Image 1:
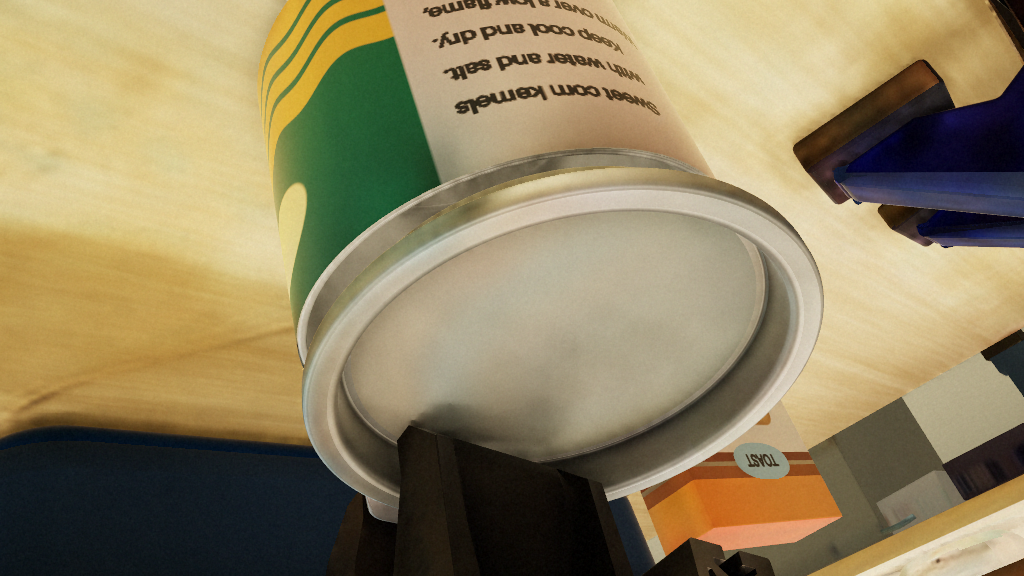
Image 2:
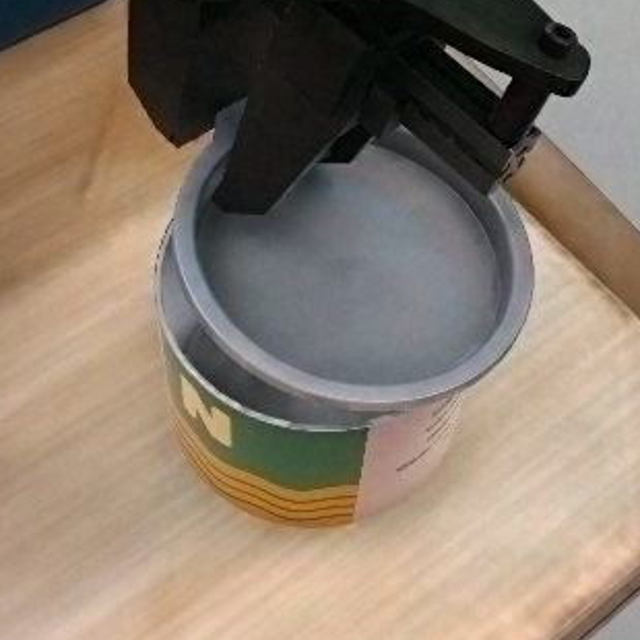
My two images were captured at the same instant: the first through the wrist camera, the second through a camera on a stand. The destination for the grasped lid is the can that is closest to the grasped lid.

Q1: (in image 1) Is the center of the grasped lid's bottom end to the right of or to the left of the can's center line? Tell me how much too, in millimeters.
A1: Right, 2.8 mm
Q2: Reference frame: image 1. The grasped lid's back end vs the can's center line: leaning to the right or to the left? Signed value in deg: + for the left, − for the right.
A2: +3
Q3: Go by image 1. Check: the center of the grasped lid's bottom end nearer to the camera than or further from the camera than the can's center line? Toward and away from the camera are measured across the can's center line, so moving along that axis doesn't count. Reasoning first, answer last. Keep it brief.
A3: Image 1: leading end at x=555, y=337, can at x=524, y=311
Image 2: leading end at x=348, y=266, can at x=324, y=275
Let g be the gap along the axis, d the offset away from image 1's camera, and s the offset to the right in image 1
s ≈ 2.8 mm
In image 1 it looks 4.8 mm out along the axis: 0.86 g + 0.51 d - 0.01 s = 4.8
In image 2 it looks 4.3 mm across the axis (right is positive): -1.0 d + 0.09 s = 4.3
Solving: g = 8.0 mm, d = -4.0 mm
Final answer: Nearer
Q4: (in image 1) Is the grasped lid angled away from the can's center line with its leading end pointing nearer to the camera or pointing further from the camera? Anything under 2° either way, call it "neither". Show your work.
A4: Leading end at x=555, y=337
10 mm back along its center line: x=574, y=398
If it were straight, that would be at x=580, y=402
The difference has a component of 5.1 px nearer to the camera
At about 3.19 px/mm, that's 5.1 / 3.19 = 1.6 mm
Its back end leans asin(1.6 / 10) = 9° that way, so its leading end points further from the camera
Final answer: Further
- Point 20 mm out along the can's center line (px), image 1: x=568, y=434
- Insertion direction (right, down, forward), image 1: [-0.28, -0.79, 0.54]
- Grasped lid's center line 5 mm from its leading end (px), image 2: x=354, y=251
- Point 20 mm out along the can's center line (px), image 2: x=329, y=218
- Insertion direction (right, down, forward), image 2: [-0.10, 0.57, 0.82]
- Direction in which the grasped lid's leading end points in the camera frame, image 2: [-0.26, 0.60, 0.76]
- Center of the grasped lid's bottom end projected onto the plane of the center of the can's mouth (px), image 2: x=346, y=287
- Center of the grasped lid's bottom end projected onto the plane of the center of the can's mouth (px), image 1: x=538, y=290
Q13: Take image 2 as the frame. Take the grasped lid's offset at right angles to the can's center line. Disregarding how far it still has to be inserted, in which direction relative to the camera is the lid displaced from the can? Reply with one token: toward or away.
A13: toward
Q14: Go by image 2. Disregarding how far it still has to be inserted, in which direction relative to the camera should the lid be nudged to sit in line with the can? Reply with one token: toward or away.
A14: away
